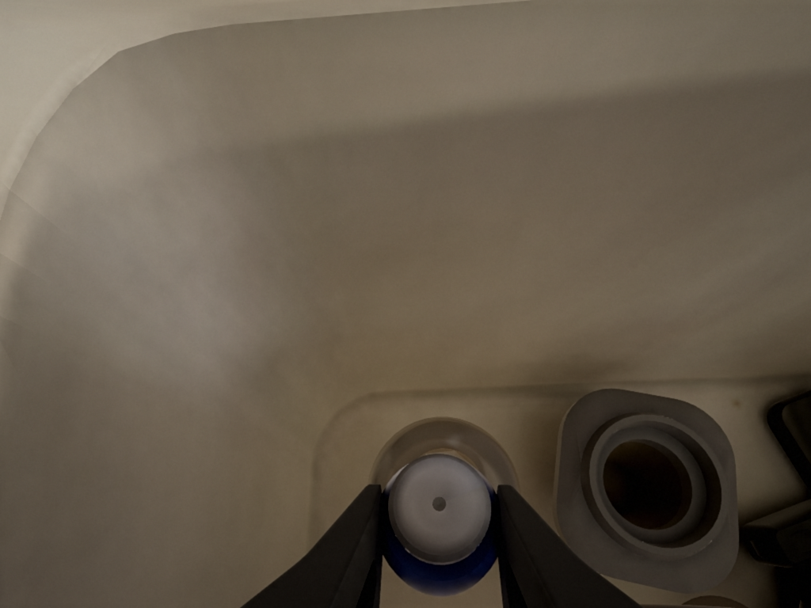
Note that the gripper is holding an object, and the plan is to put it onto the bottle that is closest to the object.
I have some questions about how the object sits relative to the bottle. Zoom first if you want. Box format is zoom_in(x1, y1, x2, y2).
zoom_in(320, 318, 610, 608)
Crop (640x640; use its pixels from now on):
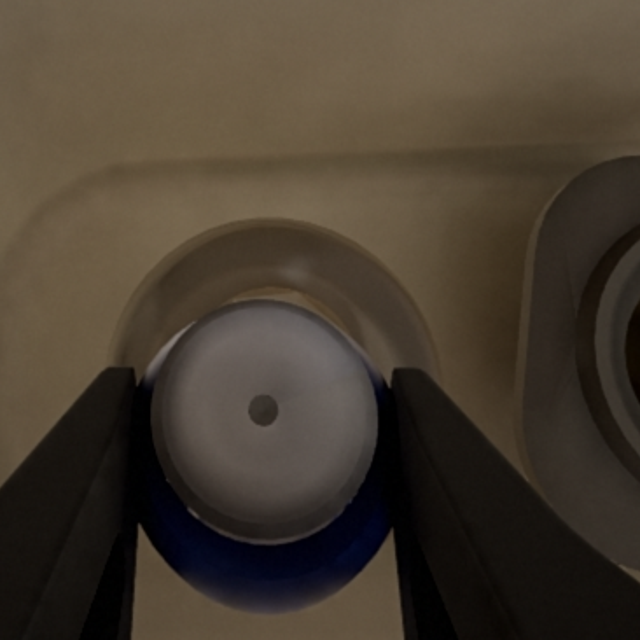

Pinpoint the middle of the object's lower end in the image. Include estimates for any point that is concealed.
x=264, y=467

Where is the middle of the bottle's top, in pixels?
x=275, y=376

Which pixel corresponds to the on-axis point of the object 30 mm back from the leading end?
x=263, y=410

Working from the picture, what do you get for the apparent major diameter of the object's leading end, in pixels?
278 px

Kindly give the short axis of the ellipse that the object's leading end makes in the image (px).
254 px

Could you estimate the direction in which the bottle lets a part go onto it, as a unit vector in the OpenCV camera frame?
[0.06, 0.39, 0.92]

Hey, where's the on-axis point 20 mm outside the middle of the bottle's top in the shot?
x=277, y=367

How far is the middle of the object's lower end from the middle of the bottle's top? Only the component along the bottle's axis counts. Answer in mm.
Unclear from nearly end-on: probably 10 to 26 mm. A side view would help.

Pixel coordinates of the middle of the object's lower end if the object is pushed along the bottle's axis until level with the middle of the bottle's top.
x=263, y=461

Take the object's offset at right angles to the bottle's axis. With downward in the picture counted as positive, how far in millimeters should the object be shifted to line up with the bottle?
-10 mm

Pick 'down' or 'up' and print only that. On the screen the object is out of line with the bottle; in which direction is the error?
down

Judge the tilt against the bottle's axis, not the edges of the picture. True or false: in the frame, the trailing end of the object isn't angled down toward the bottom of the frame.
True

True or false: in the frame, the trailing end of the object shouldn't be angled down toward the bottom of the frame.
False

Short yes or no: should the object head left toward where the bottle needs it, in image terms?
No

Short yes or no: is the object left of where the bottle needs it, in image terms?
Yes

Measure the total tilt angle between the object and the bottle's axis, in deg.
10°
